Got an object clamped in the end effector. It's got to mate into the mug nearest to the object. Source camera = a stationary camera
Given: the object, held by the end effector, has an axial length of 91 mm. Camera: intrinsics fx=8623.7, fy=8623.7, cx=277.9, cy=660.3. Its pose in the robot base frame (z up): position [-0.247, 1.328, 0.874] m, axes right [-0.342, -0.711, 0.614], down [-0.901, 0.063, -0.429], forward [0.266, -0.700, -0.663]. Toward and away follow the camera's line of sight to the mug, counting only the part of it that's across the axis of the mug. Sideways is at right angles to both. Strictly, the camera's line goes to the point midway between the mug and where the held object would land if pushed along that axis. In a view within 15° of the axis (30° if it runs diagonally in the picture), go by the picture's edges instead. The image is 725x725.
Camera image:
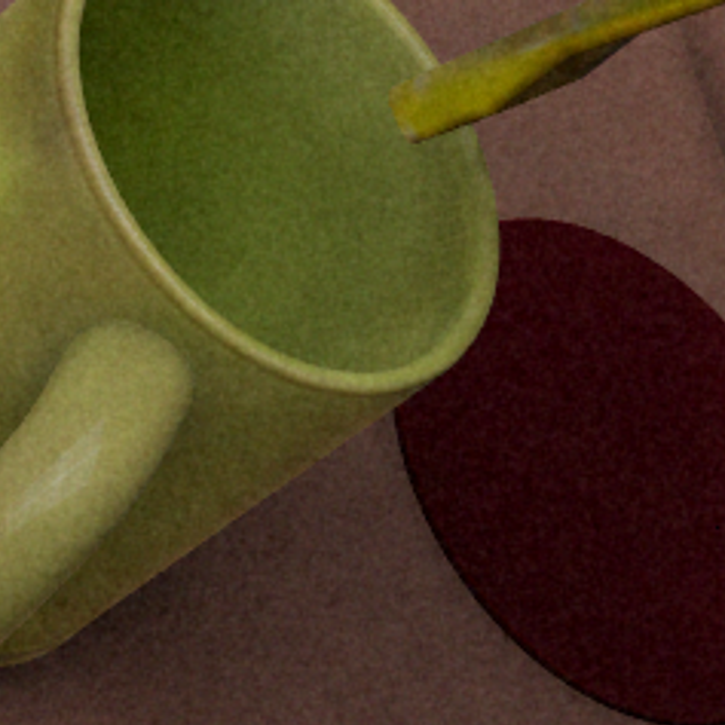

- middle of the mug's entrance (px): (287, 140)
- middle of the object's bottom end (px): (433, 103)
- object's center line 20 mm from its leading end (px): (540, 60)
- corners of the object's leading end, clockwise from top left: (378, 92), (465, 56), (488, 113), (401, 150)
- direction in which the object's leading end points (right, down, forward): [-0.74, 0.25, 0.63]
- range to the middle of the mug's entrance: 121.9 cm
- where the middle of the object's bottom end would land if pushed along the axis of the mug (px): (373, 148)
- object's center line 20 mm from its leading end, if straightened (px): (523, 35)

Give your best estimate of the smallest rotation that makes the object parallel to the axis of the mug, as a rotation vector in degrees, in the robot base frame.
[-6, 11, 0]

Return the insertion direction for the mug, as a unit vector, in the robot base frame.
[0.00, 0.00, -1.00]

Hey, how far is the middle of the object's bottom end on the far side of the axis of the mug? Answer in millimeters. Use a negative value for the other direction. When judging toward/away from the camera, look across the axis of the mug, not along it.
14.2

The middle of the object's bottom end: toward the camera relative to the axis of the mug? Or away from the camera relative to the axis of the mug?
away

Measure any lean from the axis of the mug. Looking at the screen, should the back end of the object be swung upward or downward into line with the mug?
upward

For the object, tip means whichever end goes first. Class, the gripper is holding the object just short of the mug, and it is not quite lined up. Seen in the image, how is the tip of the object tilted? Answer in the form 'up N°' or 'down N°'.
up 12°

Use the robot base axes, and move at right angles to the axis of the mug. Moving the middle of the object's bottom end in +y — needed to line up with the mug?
yes
